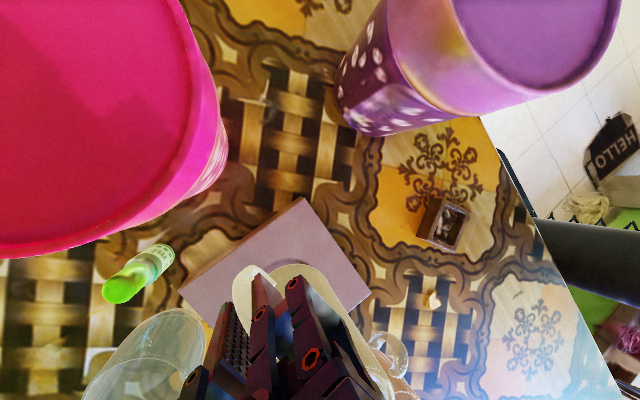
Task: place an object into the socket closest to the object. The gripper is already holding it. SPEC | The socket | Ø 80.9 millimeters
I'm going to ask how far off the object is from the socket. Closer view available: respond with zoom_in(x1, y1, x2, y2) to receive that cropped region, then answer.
zoom_in(180, 210, 360, 390)
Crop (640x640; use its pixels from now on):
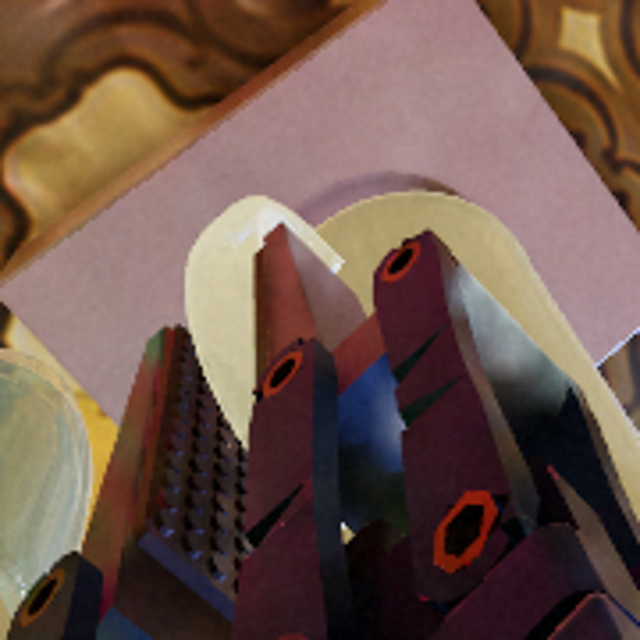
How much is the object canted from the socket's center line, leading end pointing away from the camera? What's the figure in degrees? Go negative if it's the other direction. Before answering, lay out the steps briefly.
Leading end at (403, 327)
10 mm back along its center line: (409, 345)
If it were straight, that would be at (409, 344)
The difference has a component of 1.4 px further from the camera
At about 3.49 px/mm, that's 1.4 / 3.49 = 0.4 mm
Its tail end leans asin(0.4 / 10) = 2° that way, so its leading end points nearer to the camera
Answer: -2
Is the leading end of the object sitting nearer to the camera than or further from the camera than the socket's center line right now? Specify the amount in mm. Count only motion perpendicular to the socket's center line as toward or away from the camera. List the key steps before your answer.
Leading end at (403, 327), socket at (380, 298)
Gap along the axis ≈ 33.5 mm
Pushed straight in, it lands at (387, 277)
Its miss has a component of 16.5 px nearer to the camera
Scale that way ≈ 3.0 px/mm
Offset = 16.5 / 3.0 = 5.5 mm
Answer: nearer, 5.5 mm
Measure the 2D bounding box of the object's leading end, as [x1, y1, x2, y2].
[258, 190, 537, 460]
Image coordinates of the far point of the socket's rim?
(415, 411)
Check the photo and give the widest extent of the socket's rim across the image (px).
268 px
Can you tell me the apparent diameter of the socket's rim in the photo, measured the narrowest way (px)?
239 px
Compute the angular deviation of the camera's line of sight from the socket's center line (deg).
26 deg
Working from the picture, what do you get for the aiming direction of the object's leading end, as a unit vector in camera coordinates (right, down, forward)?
[-0.27, -0.11, 0.96]
